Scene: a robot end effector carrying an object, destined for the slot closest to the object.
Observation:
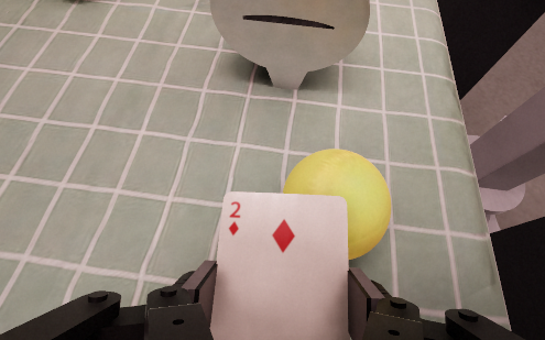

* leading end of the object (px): [285, 193]
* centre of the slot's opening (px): [288, 20]
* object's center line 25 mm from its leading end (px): [282, 253]
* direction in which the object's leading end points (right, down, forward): [0.04, -0.94, 0.34]
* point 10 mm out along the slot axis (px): [286, 31]
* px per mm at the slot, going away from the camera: 1.2
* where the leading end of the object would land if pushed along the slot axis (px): [304, 24]
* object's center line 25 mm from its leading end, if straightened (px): [278, 252]
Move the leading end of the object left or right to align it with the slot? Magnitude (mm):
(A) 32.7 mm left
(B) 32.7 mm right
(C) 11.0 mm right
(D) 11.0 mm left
D
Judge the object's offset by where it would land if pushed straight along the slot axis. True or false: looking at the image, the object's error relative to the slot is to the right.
True
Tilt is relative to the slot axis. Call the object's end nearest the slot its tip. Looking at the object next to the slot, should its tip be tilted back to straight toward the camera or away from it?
Its tip should be tilted back away from the camera.
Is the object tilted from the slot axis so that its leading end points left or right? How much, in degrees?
5° left
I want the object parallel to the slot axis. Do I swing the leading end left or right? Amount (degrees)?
5° right
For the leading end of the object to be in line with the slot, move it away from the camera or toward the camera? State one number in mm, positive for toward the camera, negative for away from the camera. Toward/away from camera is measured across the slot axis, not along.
1.3
